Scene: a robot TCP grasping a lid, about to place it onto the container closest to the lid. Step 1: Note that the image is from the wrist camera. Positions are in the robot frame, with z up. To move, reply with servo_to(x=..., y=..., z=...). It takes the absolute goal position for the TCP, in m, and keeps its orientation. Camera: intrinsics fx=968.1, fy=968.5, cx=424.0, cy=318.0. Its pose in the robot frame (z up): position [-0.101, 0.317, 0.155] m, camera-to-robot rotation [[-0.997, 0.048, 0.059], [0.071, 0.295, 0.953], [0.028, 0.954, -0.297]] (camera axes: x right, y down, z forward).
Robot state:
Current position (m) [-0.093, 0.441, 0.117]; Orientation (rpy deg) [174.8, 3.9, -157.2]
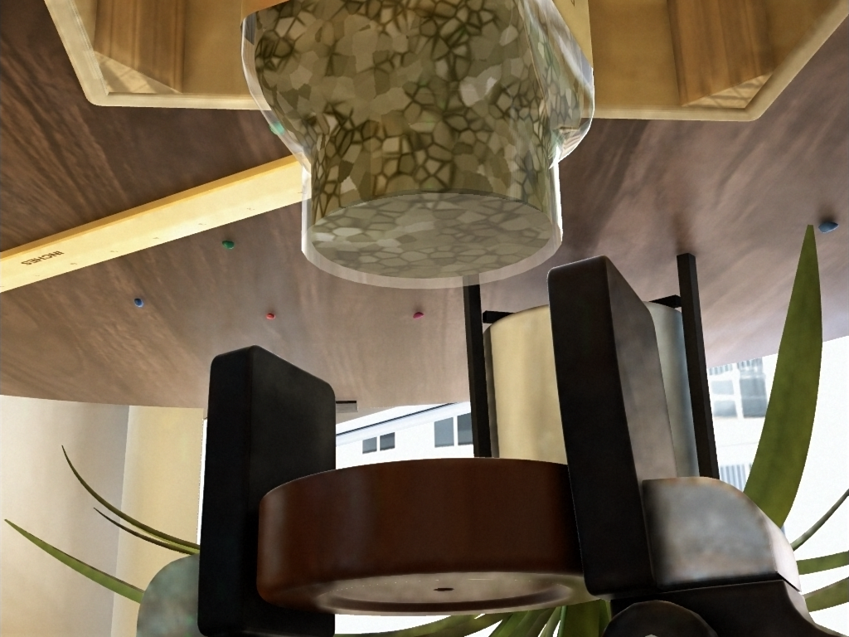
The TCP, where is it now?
[-0.093, 0.441, 0.117]

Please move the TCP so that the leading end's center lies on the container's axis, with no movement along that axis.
servo_to(x=-0.093, y=0.445, z=0.117)

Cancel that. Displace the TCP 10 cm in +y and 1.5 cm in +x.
servo_to(x=-0.078, y=0.541, z=0.117)
